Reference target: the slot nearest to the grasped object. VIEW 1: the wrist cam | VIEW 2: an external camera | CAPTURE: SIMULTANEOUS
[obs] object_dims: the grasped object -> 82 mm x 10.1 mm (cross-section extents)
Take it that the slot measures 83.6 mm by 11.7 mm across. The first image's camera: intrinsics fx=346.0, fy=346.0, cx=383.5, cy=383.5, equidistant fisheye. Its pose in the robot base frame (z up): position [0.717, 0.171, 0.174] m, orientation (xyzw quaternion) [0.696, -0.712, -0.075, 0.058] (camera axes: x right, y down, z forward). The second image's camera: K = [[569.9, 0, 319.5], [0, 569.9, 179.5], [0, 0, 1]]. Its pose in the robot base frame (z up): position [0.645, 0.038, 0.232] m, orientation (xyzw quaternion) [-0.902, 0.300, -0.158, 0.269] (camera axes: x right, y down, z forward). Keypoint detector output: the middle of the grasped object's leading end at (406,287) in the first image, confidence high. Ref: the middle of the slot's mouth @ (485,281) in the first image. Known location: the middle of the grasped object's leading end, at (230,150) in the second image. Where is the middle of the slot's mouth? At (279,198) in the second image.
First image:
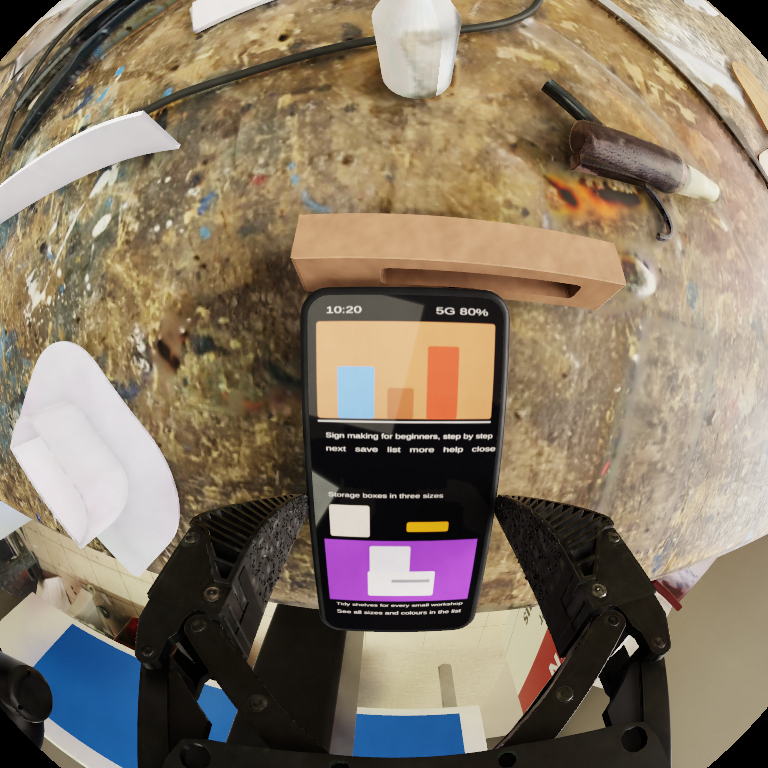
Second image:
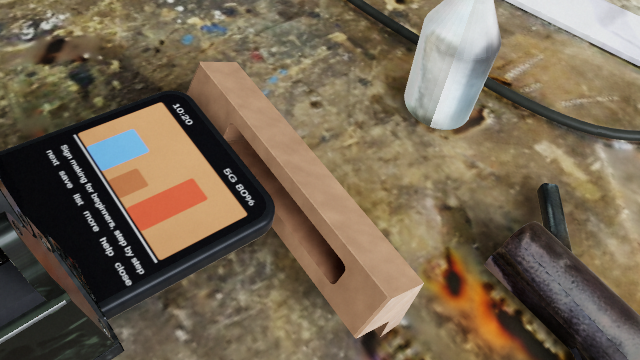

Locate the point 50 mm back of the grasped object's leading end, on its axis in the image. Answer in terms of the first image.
(404,414)
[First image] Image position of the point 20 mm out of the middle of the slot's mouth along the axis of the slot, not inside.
(490,327)
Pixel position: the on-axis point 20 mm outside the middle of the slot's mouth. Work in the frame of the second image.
(240,206)
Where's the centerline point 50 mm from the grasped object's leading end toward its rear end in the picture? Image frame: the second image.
(118,200)
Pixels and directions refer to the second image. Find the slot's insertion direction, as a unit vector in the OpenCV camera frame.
[0.67, -0.13, 0.73]
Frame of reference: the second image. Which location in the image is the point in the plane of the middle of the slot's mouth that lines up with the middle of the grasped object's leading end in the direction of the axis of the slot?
(236,149)
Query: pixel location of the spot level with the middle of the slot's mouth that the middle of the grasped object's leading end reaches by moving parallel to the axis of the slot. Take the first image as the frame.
(406,279)
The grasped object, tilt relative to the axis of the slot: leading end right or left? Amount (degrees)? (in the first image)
right, 3°
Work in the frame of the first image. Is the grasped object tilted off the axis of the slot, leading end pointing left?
no
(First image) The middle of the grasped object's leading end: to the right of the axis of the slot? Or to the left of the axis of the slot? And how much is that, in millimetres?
left, 31.3 mm
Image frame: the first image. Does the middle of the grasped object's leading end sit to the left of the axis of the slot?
yes
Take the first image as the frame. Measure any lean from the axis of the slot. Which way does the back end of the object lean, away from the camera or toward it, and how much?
Away from the camera, 23 degrees.
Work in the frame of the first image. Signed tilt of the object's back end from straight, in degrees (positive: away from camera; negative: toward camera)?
+23°
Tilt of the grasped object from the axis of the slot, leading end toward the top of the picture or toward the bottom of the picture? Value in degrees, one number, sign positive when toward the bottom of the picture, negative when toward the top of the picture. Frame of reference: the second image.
-15
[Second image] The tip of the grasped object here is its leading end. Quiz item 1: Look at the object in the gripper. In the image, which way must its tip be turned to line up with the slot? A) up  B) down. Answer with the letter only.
B
